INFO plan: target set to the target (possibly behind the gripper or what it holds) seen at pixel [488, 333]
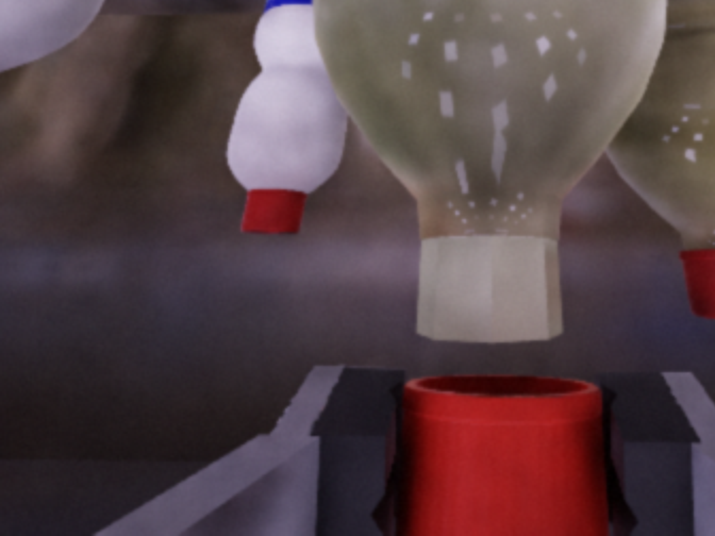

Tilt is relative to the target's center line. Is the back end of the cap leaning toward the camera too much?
Yes
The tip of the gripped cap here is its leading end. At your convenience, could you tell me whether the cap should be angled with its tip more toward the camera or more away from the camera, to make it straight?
Toward
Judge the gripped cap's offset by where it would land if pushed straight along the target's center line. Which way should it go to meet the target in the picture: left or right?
Left
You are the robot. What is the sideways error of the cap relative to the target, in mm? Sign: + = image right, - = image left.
+2.0 mm
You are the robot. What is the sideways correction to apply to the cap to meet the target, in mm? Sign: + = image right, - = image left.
-2.0 mm
